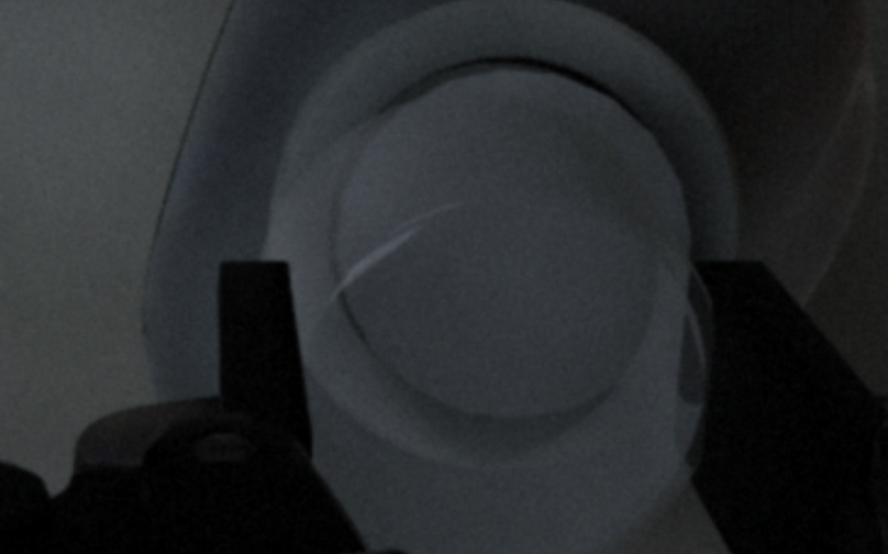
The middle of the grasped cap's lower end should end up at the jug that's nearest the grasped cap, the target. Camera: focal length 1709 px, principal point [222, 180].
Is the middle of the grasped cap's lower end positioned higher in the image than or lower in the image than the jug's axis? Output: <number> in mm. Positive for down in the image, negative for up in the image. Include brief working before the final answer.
Leading end at [461, 290], jug at [512, 245]
Gap along the axis ≈ 7.9 mm
Pushed straight on, it lands at [457, 281]
Its miss has a component of 37.1 px down in the image
Scale that way ≈ 8.7 px/mm
Offset = 37.1 / 8.7 = 4.3 mm
=> 4.3
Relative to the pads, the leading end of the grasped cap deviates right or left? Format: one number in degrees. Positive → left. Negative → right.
0
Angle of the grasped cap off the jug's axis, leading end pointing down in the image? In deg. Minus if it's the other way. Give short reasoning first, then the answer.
Leading end at [461, 290]
20 mm back along its center line: [491, 372]
If it were straight, that would be at [470, 317]
The difference has a component of 55.9 px down in the image
At about 10.04 px/mm, that's 55.9 / 10.04 = 5.6 mm
Its back end leans asin(5.6 / 20) = 16° that way, so its leading end points up in the image
=> -16
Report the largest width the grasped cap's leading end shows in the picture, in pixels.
415 px
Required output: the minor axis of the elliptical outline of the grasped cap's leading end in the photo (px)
373 px
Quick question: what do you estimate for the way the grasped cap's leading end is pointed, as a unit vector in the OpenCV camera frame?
[-0.02, -0.34, 0.94]
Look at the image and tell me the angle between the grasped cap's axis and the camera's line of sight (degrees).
25°
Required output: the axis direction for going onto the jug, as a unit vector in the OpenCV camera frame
[0.09, -0.07, 0.99]
